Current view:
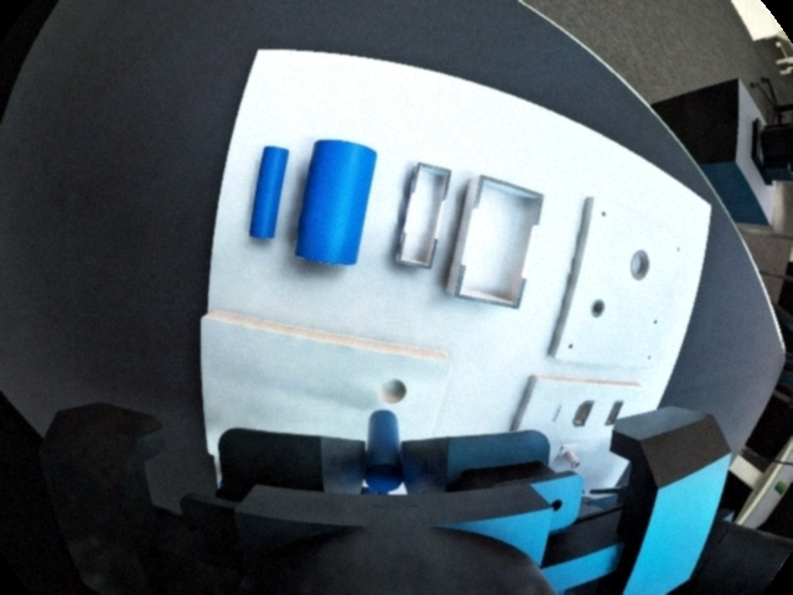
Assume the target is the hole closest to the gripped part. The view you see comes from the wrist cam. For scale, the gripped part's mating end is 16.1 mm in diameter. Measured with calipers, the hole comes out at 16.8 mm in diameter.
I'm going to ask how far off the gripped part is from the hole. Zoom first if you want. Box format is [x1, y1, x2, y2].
[270, 340, 440, 510]
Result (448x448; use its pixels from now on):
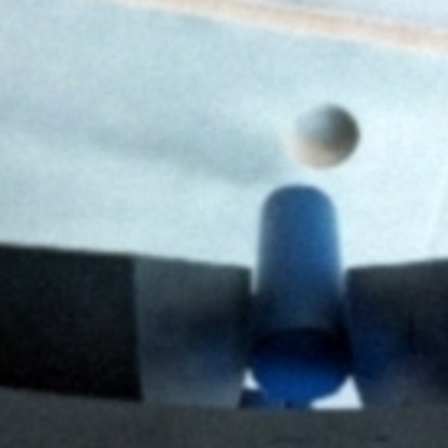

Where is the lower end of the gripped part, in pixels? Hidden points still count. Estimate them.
[298, 217]

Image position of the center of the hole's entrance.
[321, 137]

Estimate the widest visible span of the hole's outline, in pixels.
76 px

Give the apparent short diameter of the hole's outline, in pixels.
64 px

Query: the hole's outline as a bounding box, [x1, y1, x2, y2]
[283, 103, 358, 169]

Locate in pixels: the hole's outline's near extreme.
[318, 103]

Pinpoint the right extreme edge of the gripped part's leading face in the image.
[337, 214]

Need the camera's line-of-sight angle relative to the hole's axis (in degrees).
29°

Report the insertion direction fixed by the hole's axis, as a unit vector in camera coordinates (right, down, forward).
[-0.08, -0.22, 0.97]

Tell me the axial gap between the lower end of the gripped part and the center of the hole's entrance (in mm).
19.5 mm

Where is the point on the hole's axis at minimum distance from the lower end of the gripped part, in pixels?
[327, 183]

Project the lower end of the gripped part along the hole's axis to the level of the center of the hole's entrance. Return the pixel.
[295, 169]

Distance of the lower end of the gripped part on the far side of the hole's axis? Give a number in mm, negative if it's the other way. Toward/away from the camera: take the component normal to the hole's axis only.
7.6

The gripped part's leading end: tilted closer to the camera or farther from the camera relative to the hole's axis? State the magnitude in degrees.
Farther, 5°

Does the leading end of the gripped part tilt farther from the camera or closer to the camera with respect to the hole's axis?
Farther

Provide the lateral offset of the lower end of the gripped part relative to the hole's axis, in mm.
10.0 mm
